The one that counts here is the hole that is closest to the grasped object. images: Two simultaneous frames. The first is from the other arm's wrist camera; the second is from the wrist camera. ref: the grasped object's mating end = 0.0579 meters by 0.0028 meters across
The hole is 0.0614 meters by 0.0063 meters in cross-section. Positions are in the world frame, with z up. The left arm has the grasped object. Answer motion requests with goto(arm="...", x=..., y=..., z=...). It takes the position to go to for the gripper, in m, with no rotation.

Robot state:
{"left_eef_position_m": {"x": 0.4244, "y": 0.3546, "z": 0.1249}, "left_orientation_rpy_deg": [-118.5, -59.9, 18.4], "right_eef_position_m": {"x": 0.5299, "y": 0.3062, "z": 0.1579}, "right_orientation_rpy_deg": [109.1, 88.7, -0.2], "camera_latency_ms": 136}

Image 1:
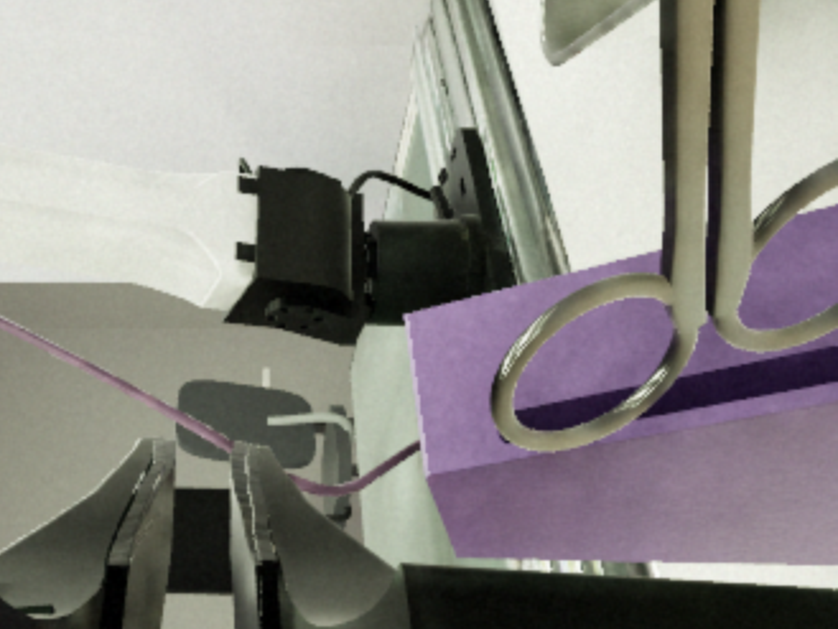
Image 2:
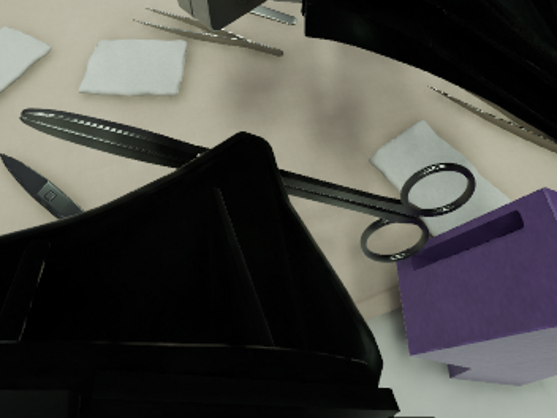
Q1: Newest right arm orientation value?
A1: [109.1, 88.7, -0.2]

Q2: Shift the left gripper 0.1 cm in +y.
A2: goto(arm="left", x=0.4244, y=0.3556, z=0.1249)
